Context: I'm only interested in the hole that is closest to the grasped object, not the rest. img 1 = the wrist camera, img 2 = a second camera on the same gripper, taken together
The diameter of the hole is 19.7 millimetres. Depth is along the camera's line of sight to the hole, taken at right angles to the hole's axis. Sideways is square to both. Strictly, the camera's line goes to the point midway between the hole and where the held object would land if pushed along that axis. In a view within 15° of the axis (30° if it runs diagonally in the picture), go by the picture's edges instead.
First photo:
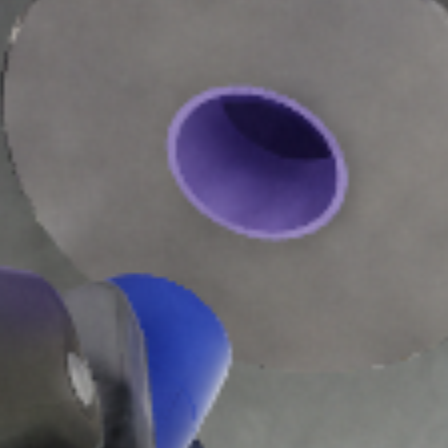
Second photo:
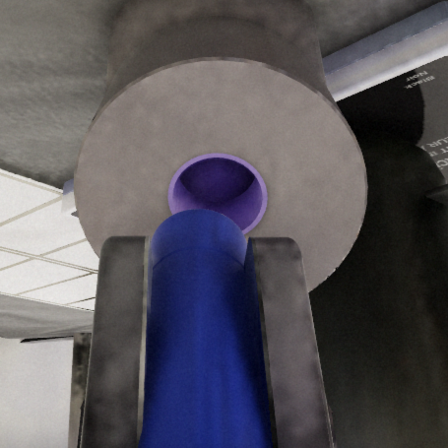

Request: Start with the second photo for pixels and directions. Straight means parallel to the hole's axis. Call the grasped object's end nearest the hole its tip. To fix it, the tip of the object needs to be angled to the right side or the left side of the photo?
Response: It needs to be angled to the right side.

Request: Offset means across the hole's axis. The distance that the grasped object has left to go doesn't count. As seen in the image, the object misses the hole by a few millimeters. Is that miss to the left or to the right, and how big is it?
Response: To the left, 4 mm

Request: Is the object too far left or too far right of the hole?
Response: left

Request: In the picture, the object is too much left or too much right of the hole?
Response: Too much left

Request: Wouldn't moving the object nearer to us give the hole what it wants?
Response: No

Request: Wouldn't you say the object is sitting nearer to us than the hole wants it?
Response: Yes

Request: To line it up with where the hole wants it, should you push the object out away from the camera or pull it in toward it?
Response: Push out
